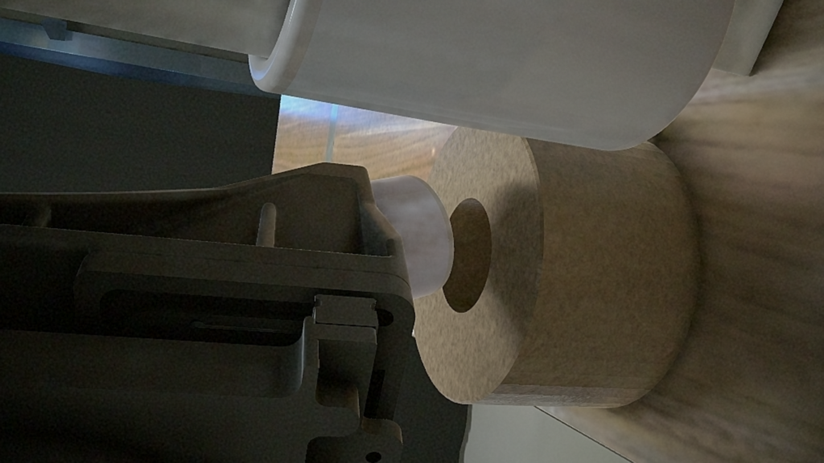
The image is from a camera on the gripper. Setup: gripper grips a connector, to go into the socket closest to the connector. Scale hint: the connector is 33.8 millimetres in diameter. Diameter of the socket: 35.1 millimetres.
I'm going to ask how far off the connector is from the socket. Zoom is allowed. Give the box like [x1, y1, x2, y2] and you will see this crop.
[330, 60, 650, 380]
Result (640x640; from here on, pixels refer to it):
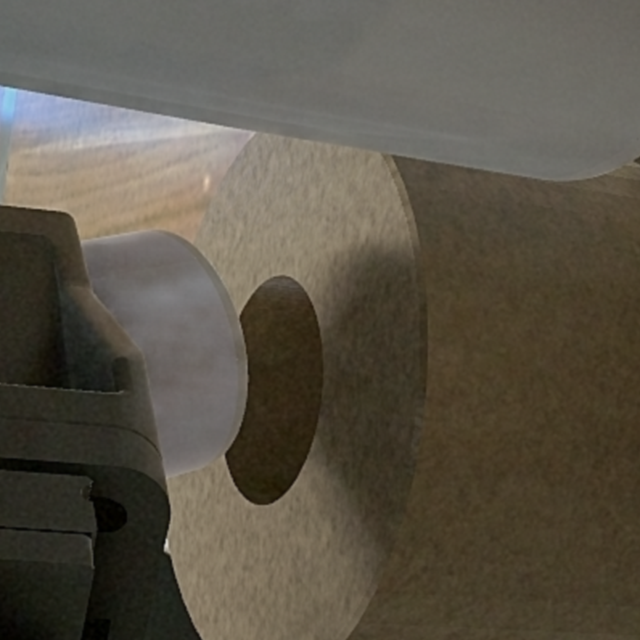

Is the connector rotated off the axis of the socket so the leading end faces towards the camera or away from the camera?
away

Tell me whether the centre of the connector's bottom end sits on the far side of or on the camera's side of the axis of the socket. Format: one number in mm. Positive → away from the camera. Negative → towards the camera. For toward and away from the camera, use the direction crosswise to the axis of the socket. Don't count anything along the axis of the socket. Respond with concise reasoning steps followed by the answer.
Leading end at (174, 349), socket at (268, 389)
Gap along the axis ≈ 22.3 mm
Pushed straight in, it lands at (317, 365)
Its miss has a component of 46.4 px towards the camera
Scale that way ≈ 3.03 px/mm
Offset = 46.4 / 3.03 = 15.3 mm
Final answer: -15.3

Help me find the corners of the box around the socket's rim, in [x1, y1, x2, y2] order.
[220, 275, 323, 505]

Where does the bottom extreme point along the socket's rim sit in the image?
(255, 504)

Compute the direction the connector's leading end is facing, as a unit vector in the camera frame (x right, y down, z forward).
[0.81, -0.18, 0.56]
